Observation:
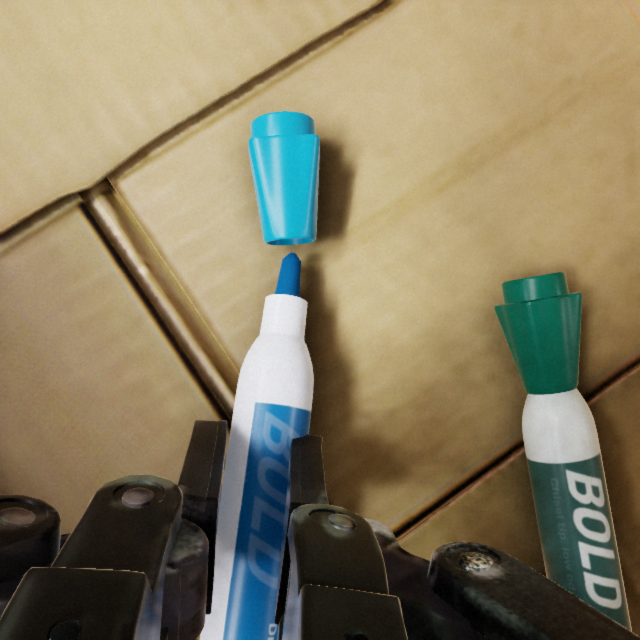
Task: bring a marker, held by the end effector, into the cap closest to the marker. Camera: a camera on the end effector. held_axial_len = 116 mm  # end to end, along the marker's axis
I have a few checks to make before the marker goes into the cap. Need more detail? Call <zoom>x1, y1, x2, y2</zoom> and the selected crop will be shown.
<zoom>190, 230, 350, 390</zoom>
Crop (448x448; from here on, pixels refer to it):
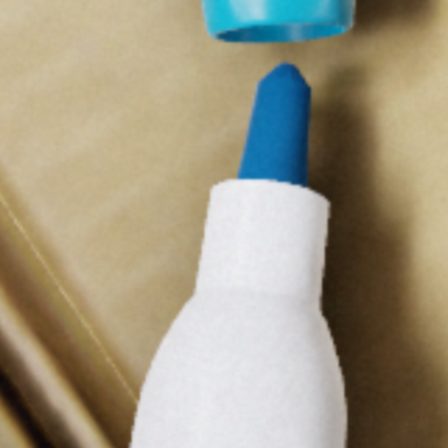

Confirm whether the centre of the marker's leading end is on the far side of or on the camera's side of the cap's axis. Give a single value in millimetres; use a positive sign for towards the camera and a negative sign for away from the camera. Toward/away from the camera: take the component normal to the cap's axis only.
-2.9

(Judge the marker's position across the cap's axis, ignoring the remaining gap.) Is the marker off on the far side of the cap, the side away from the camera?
Yes

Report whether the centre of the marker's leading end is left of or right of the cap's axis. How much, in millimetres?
0.4 mm right

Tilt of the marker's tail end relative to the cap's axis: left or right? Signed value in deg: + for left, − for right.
10

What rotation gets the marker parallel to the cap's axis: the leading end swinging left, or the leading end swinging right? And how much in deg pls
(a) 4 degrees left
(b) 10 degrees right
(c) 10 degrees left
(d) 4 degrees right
c

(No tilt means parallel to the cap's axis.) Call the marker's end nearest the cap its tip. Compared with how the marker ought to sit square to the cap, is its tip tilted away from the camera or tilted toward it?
Away from the camera

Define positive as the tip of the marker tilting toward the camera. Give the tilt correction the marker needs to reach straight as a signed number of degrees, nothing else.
15
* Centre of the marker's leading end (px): (287,66)
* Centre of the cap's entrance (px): (280,33)
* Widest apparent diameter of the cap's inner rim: 129 px
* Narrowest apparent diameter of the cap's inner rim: 17 px
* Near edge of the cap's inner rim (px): (280,24)
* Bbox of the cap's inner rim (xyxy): [216, 23, 345, 42]
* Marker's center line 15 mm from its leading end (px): (266,232)
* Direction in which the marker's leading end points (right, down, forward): [0.11, -0.96, 0.26]
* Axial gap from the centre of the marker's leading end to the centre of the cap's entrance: 2.5 mm
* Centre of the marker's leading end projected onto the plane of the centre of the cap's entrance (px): (285,37)
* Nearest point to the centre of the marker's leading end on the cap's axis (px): (282,62)
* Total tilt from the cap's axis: 18 degrees
